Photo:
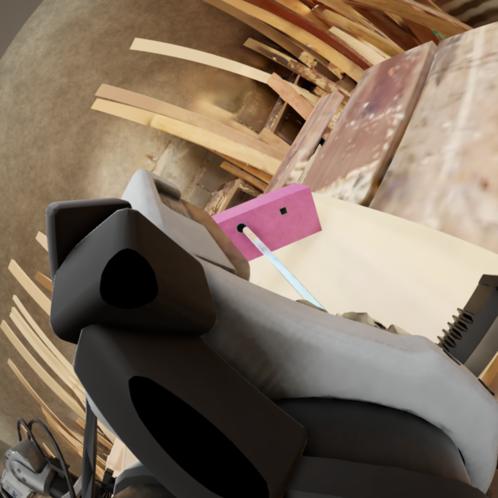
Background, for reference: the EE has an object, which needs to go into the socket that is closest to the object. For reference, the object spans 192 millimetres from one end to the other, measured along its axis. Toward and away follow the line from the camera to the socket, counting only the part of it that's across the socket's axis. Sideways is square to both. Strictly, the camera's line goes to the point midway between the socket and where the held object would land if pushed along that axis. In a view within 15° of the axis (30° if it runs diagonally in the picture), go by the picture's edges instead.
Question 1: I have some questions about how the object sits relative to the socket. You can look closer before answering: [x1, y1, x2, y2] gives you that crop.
[200, 180, 300, 280]
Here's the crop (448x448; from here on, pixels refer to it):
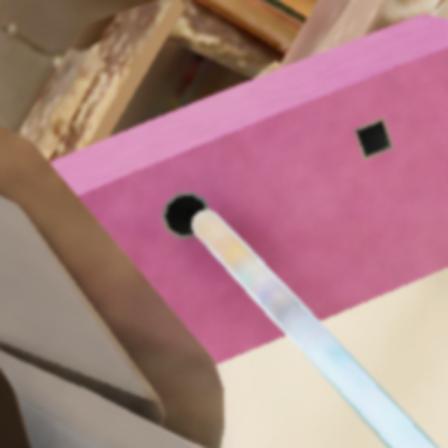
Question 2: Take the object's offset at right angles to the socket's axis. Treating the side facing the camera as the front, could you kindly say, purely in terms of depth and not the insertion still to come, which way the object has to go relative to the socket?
Toward the front
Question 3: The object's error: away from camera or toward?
Away from the camera.
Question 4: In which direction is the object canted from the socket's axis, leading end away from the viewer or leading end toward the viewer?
toward
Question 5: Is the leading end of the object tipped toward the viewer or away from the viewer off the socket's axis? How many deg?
toward, 11 degrees
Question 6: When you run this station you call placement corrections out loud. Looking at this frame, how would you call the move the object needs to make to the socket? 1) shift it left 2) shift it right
1
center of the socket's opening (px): [186, 215]
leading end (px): [202, 220]
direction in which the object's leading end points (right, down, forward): [-0.34, -0.42, 0.84]
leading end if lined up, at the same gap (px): [187, 216]
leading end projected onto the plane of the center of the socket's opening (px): [201, 218]
